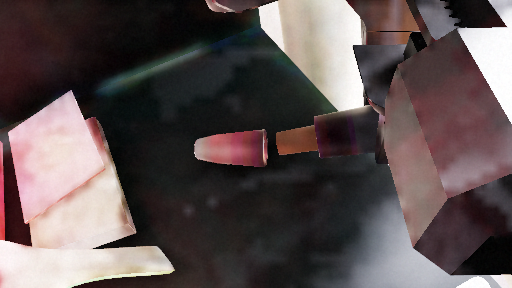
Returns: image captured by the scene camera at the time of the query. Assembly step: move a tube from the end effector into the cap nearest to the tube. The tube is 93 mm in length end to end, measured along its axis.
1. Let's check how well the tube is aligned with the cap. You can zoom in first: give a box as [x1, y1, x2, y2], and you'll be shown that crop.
[240, 80, 370, 210]
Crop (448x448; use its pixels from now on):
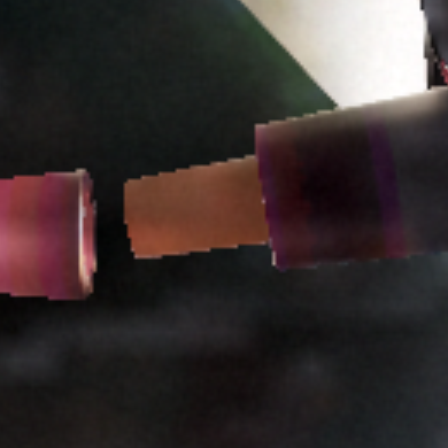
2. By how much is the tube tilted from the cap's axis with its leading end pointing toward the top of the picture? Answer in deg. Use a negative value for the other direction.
-9
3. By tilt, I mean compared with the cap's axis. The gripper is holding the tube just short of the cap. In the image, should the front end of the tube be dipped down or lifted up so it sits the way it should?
up
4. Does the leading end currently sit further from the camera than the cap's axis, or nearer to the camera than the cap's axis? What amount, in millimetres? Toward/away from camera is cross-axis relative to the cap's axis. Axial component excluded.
Unclear from this view: probably between 9.0 mm nearer and 7.0 mm further. A closer look or another angle would help.
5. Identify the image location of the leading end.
[129, 219]
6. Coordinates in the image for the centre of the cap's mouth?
[88, 234]
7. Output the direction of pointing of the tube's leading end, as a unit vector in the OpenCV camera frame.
[-0.97, 0.16, 0.17]
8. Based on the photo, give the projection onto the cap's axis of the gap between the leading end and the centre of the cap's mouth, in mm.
6.2
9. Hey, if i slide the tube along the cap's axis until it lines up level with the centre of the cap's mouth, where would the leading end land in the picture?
[86, 220]
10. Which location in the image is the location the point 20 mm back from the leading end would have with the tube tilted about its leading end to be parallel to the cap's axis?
[272, 218]
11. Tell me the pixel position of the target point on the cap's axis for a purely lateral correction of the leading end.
[130, 234]
